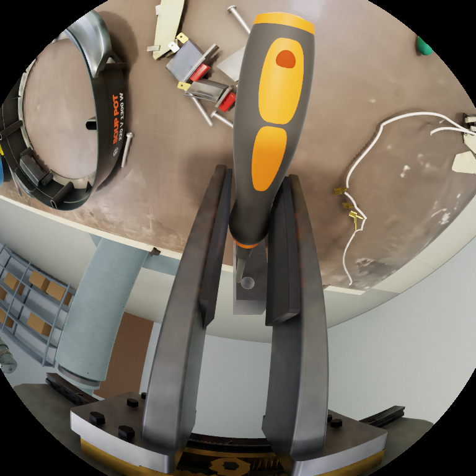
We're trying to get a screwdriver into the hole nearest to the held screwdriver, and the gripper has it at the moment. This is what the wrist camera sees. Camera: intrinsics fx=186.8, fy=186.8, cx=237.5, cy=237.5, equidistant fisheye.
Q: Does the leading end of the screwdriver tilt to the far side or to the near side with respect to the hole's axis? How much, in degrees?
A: 5° to the far side
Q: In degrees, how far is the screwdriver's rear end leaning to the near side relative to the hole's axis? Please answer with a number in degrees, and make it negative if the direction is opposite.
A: 5
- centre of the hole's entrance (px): [247, 282]
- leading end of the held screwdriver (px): [237, 282]
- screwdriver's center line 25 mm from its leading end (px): [240, 269]
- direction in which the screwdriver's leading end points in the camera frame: [-0.08, 0.57, 0.82]
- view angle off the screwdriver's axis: 22°
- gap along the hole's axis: 0.2 mm
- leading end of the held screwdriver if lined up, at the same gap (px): [247, 282]
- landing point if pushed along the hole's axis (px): [237, 282]
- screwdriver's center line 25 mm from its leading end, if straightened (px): [240, 266]
